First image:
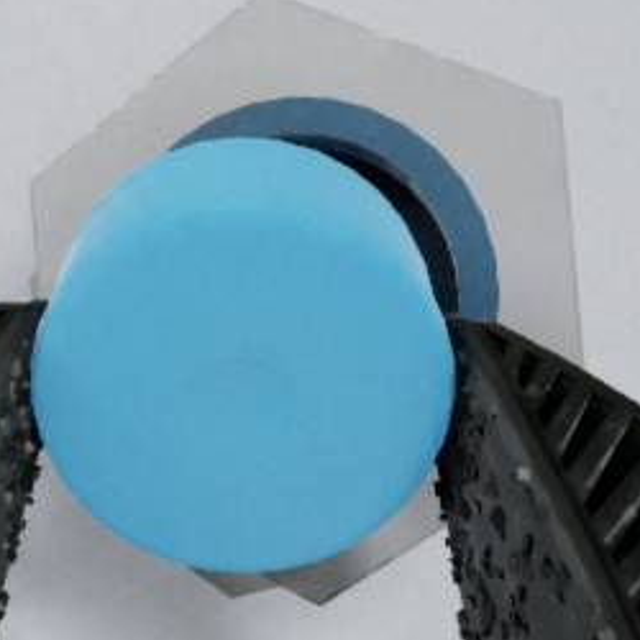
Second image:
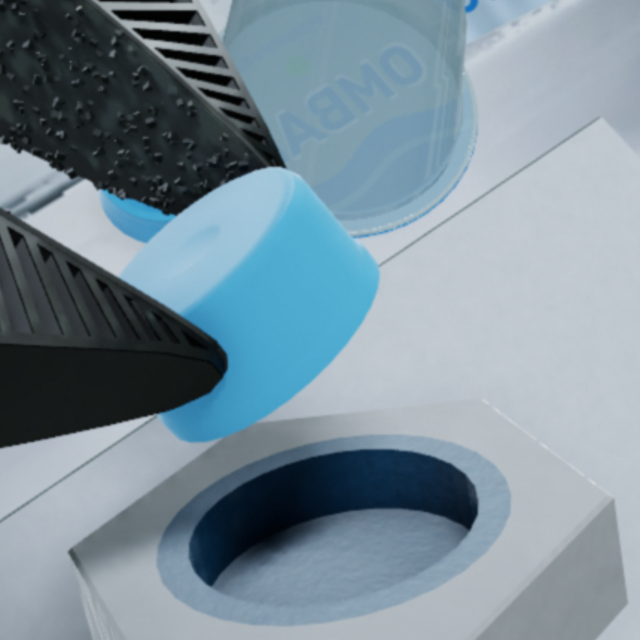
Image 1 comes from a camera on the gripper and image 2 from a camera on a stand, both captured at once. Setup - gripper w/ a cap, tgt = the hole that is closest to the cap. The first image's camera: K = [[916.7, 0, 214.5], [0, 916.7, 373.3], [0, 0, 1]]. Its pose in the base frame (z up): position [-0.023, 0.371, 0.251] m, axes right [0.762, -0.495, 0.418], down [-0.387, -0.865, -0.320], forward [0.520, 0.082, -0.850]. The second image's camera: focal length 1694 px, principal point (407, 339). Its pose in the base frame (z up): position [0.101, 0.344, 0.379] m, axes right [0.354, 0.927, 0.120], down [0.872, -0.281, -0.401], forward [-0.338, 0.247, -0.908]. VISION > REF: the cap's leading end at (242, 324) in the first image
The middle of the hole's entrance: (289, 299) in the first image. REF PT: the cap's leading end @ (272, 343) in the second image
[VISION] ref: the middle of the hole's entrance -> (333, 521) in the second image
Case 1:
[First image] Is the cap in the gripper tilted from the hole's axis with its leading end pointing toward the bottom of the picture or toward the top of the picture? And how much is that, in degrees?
Up, 24°
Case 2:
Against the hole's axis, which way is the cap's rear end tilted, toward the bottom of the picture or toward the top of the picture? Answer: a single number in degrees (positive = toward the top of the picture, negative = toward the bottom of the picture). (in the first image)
-24
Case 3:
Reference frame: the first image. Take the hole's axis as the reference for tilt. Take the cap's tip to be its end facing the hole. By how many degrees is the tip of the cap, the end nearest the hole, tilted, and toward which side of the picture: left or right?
11° to the left
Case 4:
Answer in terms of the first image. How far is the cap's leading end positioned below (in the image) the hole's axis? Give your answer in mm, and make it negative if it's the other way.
3.1
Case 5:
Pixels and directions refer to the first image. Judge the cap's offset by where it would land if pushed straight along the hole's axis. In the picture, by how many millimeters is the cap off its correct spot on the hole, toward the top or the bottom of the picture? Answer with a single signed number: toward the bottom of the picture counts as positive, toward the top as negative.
+3.1 mm
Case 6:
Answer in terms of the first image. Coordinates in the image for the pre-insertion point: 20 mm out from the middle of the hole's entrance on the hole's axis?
(257, 292)
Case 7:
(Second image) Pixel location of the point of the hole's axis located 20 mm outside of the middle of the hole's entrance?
(304, 386)
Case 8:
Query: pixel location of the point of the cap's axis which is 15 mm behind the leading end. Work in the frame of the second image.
(196, 258)
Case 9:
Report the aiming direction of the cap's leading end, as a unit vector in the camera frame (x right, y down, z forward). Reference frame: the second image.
[0.58, 0.69, 0.43]
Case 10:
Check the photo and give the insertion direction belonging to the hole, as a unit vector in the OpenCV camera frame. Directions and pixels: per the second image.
[0.16, 0.90, 0.41]
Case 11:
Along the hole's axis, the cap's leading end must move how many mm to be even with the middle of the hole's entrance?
26.4 mm
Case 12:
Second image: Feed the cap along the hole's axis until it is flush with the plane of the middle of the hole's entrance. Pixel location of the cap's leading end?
(311, 522)
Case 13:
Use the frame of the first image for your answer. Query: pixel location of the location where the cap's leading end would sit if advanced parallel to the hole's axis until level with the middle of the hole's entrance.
(289, 325)
